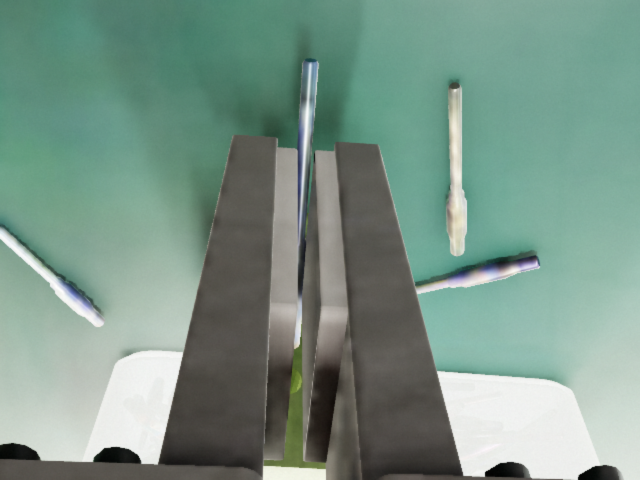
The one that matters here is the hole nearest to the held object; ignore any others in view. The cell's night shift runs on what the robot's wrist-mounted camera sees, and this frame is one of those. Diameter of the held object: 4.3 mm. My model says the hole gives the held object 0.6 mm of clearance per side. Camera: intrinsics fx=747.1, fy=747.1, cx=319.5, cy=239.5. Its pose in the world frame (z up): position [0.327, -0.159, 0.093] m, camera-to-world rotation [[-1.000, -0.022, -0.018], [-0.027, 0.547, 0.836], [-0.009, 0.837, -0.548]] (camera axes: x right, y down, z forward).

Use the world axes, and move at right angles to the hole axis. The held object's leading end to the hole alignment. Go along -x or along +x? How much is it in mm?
-x, 1 mm

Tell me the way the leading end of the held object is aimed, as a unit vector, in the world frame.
[0.05, 0.90, 0.42]

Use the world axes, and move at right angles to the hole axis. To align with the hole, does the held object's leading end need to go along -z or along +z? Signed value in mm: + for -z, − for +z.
-2

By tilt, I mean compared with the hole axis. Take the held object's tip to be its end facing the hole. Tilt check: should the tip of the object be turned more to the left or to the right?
left

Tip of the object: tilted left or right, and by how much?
Right by 7°

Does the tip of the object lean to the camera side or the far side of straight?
It leans to the camera side, by 24°.

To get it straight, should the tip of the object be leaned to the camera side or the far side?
Lean it 24° to the far side.

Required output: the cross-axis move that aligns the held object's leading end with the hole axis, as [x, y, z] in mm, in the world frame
[-0.6, 0.1, 1.9]

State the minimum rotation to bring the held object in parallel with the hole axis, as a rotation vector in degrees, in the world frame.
[-25, 3, -3]

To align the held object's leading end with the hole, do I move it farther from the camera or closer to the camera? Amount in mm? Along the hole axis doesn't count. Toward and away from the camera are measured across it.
closer, 2 mm
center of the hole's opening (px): (287, 380)
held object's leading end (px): (290, 345)
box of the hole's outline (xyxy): [272, 366, 301, 394]
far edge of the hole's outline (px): (290, 367)
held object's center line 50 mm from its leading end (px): (310, 68)
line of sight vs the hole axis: 23°
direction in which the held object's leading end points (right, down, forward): [-0.08, 0.85, 0.52]
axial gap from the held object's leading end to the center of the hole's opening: 11 mm
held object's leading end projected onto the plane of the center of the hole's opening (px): (284, 370)
